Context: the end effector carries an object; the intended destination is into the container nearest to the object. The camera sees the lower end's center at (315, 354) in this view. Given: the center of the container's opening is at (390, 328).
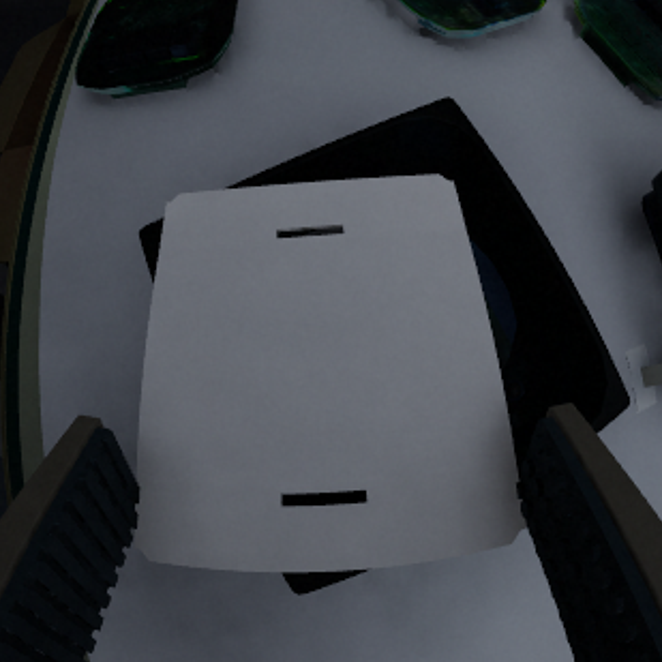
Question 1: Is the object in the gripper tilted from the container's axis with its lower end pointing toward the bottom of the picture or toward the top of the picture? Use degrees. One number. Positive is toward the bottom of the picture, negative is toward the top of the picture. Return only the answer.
13.2

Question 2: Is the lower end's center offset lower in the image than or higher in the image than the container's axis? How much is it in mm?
5.7 mm lower

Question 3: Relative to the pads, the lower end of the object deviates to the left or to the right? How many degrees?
Can't tell exactly from this view: probably between 33.0 degrees left and 8.0 degrees right. A closer look or another angle would help.

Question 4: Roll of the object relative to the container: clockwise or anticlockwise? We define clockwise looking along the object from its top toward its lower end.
Clockwise

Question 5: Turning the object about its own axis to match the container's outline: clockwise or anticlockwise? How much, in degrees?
21.6 degrees anticlockwise

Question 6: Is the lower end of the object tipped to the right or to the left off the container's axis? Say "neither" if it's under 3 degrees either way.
neither

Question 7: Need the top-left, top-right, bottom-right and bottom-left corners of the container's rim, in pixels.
(145, 233), (449, 102), (624, 401), (299, 587)

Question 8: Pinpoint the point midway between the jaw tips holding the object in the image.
(323, 445)

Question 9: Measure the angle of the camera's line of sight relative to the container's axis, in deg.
9.6

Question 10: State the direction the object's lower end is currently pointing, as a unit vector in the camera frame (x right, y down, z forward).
[0.04, 0.55, 0.84]

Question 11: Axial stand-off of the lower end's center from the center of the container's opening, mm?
Unclear from nearly end-on: probably 2 to 13 mm. A look from the side would help.
